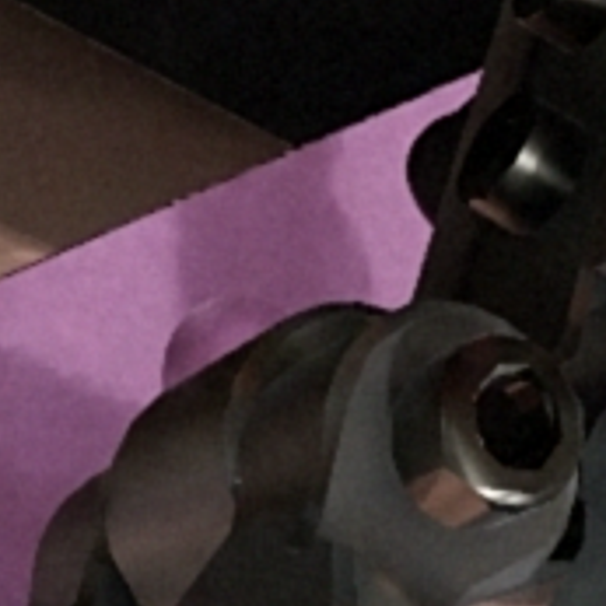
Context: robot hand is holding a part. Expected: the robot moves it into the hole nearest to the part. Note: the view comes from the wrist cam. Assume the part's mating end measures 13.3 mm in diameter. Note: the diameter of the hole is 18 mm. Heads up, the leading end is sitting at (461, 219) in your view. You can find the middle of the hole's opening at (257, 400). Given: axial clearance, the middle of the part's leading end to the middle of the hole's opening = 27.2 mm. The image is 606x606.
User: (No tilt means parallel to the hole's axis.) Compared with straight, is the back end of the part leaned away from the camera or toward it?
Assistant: Away from the camera

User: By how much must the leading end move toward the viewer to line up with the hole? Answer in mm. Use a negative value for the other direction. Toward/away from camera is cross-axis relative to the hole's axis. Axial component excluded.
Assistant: -0.5

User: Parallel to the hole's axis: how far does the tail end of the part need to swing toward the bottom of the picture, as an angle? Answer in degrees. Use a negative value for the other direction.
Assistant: 16

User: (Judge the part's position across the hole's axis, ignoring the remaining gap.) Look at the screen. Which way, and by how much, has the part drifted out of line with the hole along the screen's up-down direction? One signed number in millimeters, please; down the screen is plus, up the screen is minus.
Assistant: -3.9 mm

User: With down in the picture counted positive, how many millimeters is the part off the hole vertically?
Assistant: -3.9 mm

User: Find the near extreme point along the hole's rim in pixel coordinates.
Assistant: (179, 448)

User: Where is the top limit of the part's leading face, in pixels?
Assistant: (404, 162)

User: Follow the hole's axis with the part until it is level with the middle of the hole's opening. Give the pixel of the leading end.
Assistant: (229, 361)

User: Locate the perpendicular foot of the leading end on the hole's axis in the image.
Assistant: (492, 263)
